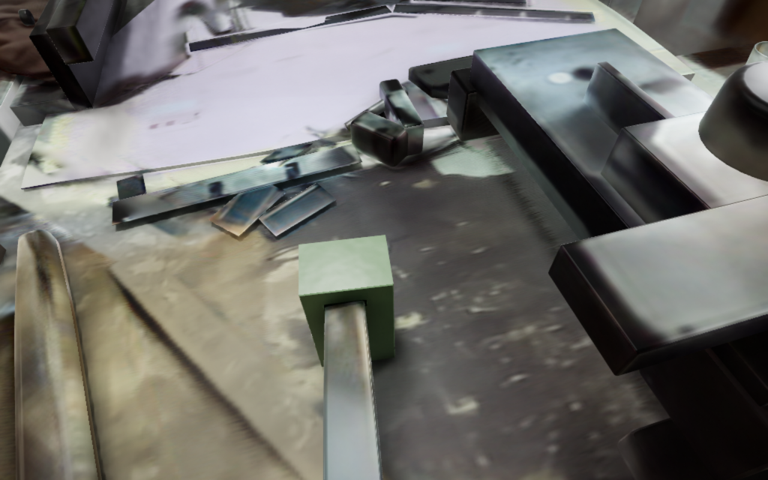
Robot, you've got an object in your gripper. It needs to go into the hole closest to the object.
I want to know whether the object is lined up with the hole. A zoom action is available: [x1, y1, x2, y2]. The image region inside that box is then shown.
[210, 260, 400, 450]
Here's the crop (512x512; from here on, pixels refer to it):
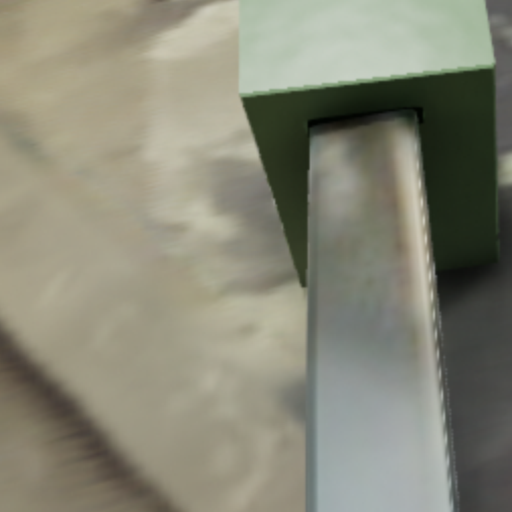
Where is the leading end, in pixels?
(364, 124)
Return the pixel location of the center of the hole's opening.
(365, 122)
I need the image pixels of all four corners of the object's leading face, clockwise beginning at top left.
(308, 126), (414, 107), (419, 123), (314, 141)
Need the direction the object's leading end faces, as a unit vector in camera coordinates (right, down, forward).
[-0.10, -0.69, 0.72]
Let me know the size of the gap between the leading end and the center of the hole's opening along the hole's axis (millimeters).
2 mm
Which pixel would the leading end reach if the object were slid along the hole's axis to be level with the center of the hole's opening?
(363, 116)
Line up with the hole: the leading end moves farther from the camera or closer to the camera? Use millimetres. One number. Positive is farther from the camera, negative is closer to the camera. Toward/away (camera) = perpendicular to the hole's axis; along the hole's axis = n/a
2
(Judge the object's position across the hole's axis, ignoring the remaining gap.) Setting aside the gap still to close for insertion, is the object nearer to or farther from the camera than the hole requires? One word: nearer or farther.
nearer
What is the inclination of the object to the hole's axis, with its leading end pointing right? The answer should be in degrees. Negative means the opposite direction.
1
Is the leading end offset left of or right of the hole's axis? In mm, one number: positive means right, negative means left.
0
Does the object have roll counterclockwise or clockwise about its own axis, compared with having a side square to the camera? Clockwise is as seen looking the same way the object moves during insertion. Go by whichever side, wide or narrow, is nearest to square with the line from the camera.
Counterclockwise
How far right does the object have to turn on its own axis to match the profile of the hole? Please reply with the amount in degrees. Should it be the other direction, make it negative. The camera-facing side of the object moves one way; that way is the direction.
7
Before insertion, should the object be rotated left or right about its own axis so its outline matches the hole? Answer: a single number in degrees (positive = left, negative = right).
-7
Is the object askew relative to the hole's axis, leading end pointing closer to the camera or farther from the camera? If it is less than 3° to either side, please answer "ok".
Farther
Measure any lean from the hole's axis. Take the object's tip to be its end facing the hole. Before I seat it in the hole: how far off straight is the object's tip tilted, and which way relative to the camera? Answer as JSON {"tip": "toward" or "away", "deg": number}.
{"tip": "away", "deg": 6}
